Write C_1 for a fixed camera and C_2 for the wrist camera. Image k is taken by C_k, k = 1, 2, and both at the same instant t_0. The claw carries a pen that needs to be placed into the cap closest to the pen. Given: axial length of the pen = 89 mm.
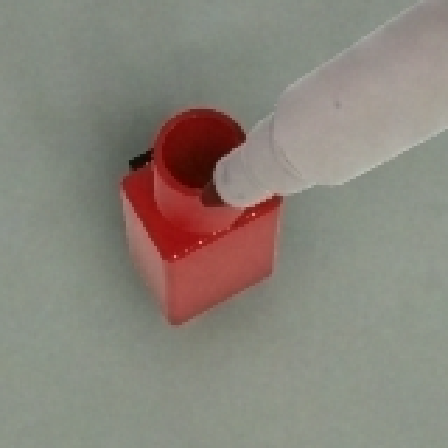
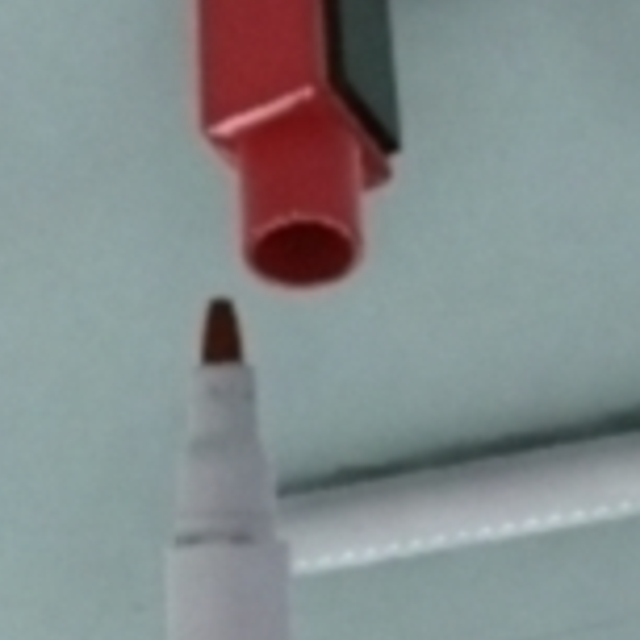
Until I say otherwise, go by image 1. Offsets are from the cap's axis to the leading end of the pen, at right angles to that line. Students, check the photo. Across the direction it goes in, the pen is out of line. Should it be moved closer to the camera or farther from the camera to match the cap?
Farther

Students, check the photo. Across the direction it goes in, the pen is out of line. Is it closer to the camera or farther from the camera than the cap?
Closer

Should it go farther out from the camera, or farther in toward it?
Farther out from the camera, 6 mm.

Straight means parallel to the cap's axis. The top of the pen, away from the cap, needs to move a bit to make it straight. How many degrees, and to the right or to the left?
30° to the left

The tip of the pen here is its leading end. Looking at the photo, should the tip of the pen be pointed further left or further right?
It should be pointed further right.
